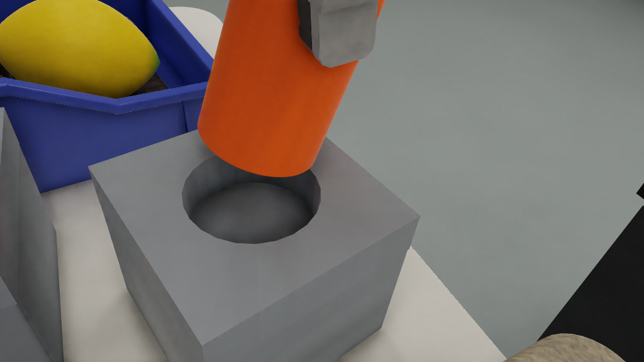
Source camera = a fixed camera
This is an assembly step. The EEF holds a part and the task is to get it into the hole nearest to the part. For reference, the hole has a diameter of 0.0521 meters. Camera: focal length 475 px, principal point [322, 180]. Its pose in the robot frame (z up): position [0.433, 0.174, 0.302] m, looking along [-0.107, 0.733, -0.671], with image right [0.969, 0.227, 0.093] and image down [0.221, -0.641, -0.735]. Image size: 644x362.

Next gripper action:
Swing the part's top 16 degrees left and 5 degrees closer to the camera, pivoting on its bottom. Move the part 2.0 mm left and 19.6 mm closer to the camera. Then push it straight in.

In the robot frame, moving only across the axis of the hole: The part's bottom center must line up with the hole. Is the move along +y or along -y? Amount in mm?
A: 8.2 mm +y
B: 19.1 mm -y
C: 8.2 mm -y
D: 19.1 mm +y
B

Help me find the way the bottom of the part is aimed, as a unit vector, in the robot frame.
[-0.23, -0.18, -0.96]

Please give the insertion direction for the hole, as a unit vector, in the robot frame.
[0.00, 0.00, -1.00]

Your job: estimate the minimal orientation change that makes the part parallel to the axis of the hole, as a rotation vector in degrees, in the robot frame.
[10, -14, 0]

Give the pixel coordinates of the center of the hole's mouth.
[252, 190]

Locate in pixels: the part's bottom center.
[258, 139]

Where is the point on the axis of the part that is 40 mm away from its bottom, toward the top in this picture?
[290, 48]

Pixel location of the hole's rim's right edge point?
[321, 190]

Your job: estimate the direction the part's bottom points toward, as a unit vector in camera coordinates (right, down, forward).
[-0.36, 0.76, 0.54]

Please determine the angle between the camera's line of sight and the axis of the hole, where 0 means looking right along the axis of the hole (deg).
46 degrees

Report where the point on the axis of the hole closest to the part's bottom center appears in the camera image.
[252, 172]

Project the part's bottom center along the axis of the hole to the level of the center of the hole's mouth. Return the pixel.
[258, 158]
